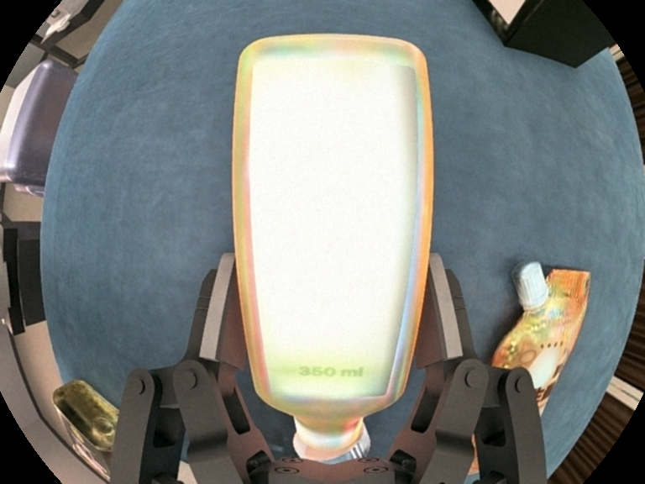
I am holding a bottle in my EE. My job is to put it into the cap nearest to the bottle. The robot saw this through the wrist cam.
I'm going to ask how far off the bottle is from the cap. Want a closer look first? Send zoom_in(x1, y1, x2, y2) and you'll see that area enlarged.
zoom_in(140, 144, 480, 484)
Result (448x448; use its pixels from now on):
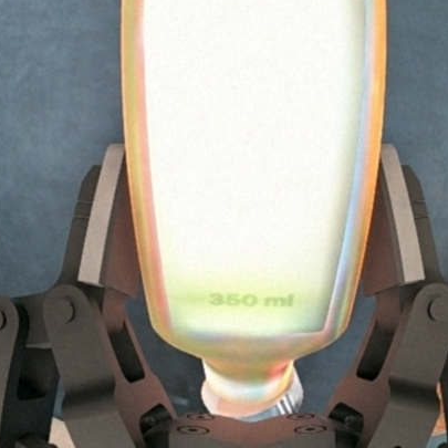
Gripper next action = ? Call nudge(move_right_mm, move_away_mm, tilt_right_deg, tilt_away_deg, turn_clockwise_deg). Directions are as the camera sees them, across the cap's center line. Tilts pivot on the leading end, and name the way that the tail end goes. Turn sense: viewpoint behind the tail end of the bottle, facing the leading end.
nudge(-2.0, 2.4, -14, 15, 0)
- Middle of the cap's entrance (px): (246, 381)
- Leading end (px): (247, 371)
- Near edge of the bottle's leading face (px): (260, 403)
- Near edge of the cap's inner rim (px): (261, 409)
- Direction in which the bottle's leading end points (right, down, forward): [0.00, 0.98, 0.20]
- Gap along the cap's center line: 7 mm
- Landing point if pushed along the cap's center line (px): (253, 382)
